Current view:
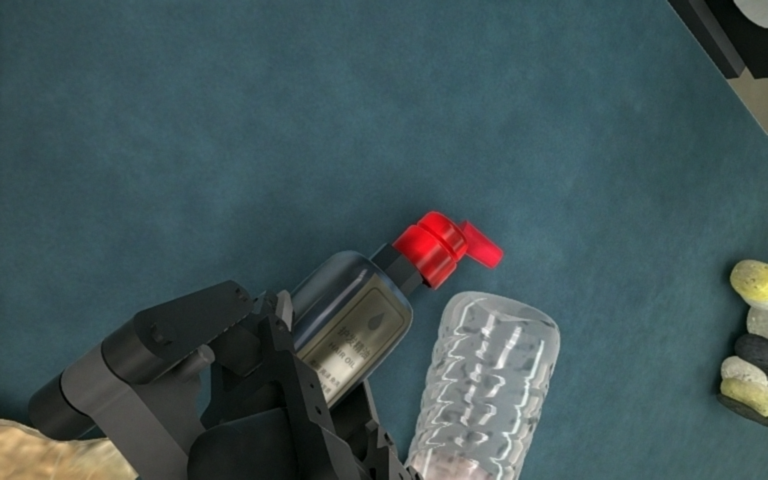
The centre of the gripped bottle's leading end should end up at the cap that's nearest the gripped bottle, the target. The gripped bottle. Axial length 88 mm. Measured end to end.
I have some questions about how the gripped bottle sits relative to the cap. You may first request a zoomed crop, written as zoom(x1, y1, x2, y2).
zoom(240, 200, 470, 430)
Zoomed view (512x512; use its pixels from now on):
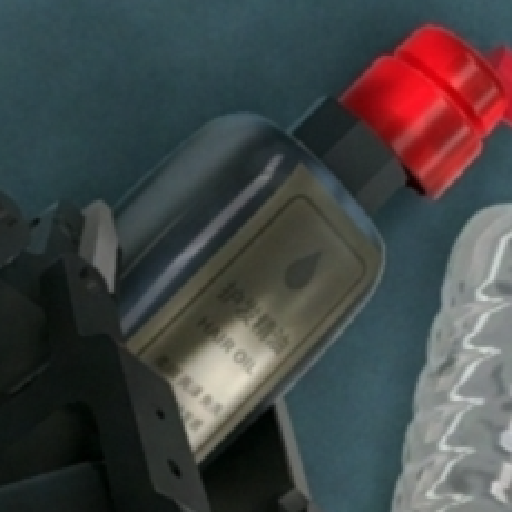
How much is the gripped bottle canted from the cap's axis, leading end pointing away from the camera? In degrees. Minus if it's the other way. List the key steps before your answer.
If it were straight, the gripped bottle would be seen about 83° from end-on
It's seen about 79° from end-on
Its rear end leans 83 - 79 = 4° nearer to the camera, so its leading end points further from the camera
So: 4
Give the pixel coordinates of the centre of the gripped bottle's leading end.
[362, 137]
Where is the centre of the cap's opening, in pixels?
[382, 153]
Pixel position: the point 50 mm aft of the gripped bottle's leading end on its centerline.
[193, 309]
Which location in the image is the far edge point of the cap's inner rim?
[376, 158]
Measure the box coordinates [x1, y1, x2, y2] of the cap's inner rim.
[338, 111, 426, 196]
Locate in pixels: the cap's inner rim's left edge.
[338, 111]
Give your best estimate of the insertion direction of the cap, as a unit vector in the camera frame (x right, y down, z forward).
[0.69, -0.71, 0.13]
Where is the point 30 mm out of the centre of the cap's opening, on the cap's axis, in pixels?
[290, 250]
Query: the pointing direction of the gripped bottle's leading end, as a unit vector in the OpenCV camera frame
[0.70, -0.69, 0.20]
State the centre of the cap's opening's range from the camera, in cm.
20.7 cm
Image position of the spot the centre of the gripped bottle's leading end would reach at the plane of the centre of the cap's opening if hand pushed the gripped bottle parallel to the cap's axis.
[369, 130]
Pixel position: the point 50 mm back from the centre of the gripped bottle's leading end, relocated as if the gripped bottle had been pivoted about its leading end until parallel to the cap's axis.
[196, 309]
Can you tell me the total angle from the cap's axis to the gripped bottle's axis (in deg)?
4°
